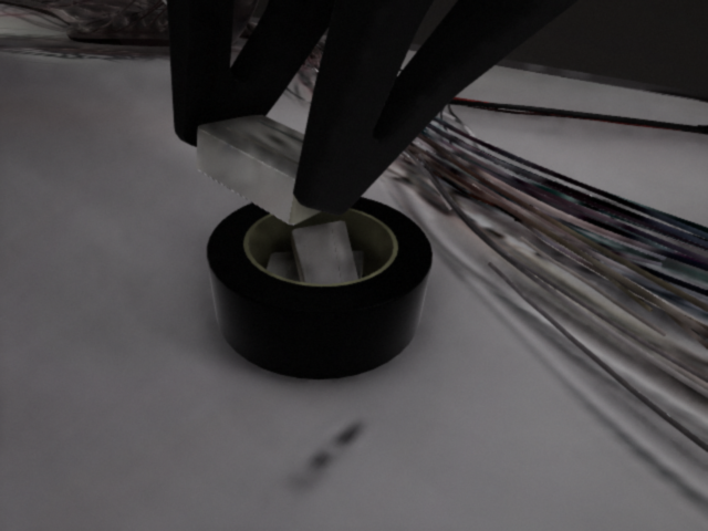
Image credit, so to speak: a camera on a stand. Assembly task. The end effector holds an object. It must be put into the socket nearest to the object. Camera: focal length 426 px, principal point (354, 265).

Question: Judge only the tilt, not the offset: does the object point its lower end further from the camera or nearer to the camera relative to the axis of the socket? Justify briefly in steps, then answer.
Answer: If it were straight, the object would be seen about 65° from end-on
It's seen about 67° from end-on
Its upper end leans 67 - 65 = 2° further from the camera, so its lower end points nearer to the camera
Answer: Nearer
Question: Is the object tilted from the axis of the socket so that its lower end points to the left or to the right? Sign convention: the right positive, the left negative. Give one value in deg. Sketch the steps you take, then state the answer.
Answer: Lower end at (270, 183)
10 mm back along its center line: (278, 133)
If it were straight, that would be at (268, 133)
The difference has a component of 9.9 px to the right
At about 5.46 px/mm, that's 9.9 / 5.46 = 1.8 mm
Its upper end leans asin(1.8 / 10) = 10° that way, so its lower end points to the left
Answer: -10
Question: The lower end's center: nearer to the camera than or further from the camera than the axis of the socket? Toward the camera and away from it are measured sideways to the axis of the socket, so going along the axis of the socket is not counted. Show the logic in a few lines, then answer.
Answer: Lower end at (270, 183), socket at (321, 239)
Gap along the axis ≈ 22.0 mm
Pushed straight in, it lands at (275, 272)
Its miss has a component of 32.4 px nearer to the camera
Scale that way ≈ 2.29 px/mm
Offset = 32.4 / 2.29 = 14.1 mm
Answer: Nearer
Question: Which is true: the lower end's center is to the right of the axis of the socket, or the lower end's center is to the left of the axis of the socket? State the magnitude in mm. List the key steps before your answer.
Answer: Lower end at (270, 183), socket at (321, 239)
Gap along the axis ≈ 22.0 mm
Pushed straight in, it lands at (275, 272)
Its miss has a component of 46.8 px to the left
Scale that way ≈ 4.13 px/mm
Offset = 46.8 / 4.13 = 11.3 mm
Answer: Left, 11.3 mm
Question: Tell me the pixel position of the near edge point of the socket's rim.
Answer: (325, 283)
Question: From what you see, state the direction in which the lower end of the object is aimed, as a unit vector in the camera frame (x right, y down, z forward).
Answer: [-0.24, 0.82, 0.52]
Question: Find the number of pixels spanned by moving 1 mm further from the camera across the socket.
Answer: 2.1
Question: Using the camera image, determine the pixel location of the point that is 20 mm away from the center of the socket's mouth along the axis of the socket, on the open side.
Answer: (323, 166)
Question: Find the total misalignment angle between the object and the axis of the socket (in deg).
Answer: 11°
